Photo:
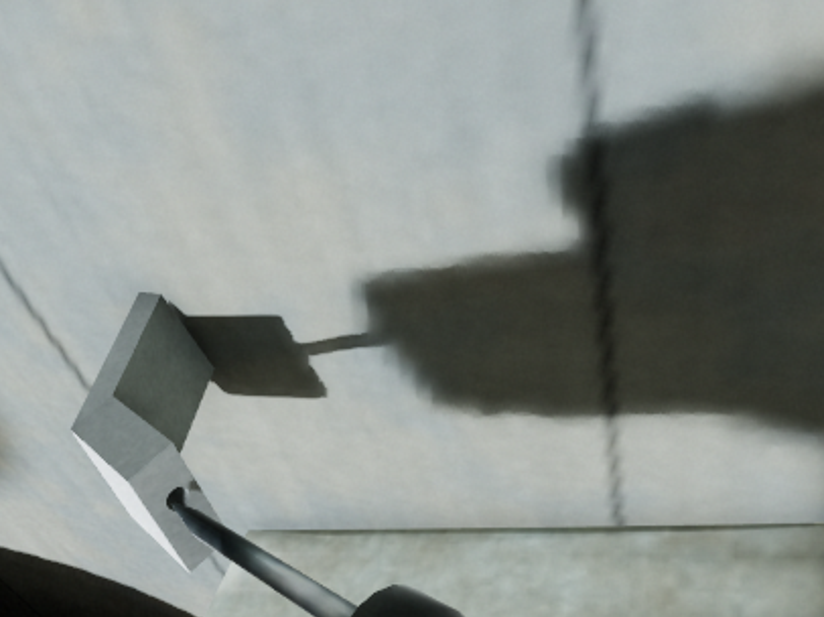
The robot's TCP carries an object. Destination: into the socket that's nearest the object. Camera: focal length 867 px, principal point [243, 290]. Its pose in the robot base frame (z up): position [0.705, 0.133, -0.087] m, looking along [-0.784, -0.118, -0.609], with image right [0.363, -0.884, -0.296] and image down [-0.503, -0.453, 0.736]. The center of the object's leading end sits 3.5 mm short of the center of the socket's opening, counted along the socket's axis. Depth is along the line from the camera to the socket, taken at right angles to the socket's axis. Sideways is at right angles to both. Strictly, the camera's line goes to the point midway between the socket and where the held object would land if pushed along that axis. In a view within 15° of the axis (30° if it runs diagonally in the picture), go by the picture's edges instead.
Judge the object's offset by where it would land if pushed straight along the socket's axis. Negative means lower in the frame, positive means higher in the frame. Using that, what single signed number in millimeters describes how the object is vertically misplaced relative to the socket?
-2.1 mm

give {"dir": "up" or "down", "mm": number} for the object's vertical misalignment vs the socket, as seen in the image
{"dir": "down", "mm": 2.1}

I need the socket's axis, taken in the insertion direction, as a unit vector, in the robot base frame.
[-0.69, 0.52, -0.50]

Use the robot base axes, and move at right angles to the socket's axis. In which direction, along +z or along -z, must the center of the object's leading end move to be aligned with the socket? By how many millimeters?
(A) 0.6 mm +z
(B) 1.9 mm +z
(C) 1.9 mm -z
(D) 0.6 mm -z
C

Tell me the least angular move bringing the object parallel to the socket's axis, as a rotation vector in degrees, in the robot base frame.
[2, -7, -10]

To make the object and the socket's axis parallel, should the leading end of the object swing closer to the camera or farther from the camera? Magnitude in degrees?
11° closer

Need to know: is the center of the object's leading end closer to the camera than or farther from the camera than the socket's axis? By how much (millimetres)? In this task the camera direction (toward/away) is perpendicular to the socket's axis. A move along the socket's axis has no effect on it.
0.4 mm closer

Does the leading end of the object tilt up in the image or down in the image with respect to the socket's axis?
Down

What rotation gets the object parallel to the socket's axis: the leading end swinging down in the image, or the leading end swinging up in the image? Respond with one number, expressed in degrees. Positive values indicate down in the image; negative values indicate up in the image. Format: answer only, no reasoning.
-5
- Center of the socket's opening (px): [177, 499]
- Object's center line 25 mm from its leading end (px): [226, 542]
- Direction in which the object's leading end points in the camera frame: [-0.51, -0.07, 0.86]
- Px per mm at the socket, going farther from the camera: 2.9
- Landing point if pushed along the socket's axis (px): [171, 505]
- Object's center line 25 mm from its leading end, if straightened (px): [233, 560]
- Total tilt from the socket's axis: 12°
